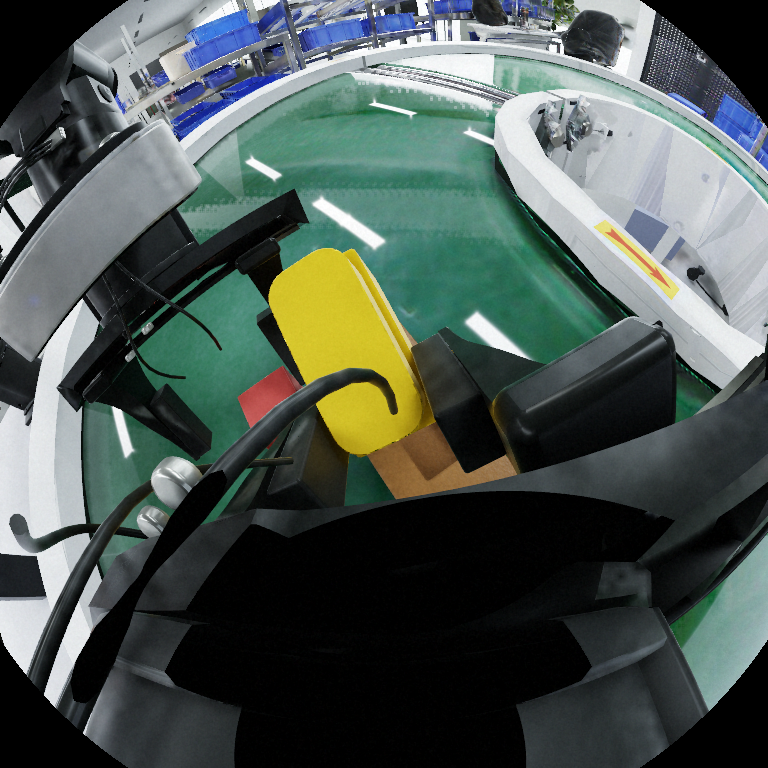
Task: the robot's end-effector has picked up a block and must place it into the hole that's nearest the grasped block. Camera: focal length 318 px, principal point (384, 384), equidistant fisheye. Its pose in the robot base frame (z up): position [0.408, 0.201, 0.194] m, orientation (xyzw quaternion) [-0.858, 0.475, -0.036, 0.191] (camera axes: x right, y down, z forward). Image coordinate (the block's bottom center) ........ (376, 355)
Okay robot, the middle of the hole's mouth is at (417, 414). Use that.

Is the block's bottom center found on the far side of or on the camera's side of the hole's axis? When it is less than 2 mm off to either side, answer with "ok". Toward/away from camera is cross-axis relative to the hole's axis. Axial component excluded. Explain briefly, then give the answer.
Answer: Bottom at (376, 355), hole at (417, 414)
Gap along the axis ≈ 39.8 mm
Pushed straight in, it lands at (386, 387)
Its miss has a component of 32.6 px away from the camera
Scale that way ≈ 1.76 px/mm
Offset = 32.6 / 1.76 = 18.5 mm
Answer: Far side

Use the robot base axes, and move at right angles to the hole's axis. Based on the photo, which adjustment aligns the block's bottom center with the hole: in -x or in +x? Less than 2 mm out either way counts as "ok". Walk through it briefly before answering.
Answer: Move right ≈ 13.0 mm, along [0.69, -0.72, 0.00]
Move away from the camera ≈ -18.5 mm, along [0.72, 0.69, 0.00]
x: 13.0 × 0.69 + -18.5 × 0.72 = -4.4 mm
Answer: -x

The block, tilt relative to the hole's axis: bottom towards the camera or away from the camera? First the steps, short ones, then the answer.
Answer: Bottom at (376, 355)
50 mm back along its center line: (343, 349)
If it were straight, that would be at (353, 282)
The difference has a component of 54.0 px towards the camera
At about 2.77 px/mm, that's 54.0 / 2.77 = 19.5 mm
Its top leans asin(19.5 / 50) = 23° that way, so its bottom points away from the camera
Answer: Away

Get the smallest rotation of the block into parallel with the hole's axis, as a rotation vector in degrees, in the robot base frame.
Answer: [-11, 22, 0]

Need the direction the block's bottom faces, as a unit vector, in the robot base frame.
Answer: [0.37, 0.18, -0.91]

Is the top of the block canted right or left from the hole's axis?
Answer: Left

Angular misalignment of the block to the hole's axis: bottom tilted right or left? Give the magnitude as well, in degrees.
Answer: Right, 7°

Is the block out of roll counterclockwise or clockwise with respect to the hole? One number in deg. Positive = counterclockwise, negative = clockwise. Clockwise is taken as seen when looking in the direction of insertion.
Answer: -9

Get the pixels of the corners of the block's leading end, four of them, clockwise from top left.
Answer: (315, 311), (374, 277), (442, 403), (378, 435)

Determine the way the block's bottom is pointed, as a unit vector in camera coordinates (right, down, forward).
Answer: [0.16, -0.05, 0.99]

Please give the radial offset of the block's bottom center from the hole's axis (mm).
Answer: 22.7 mm
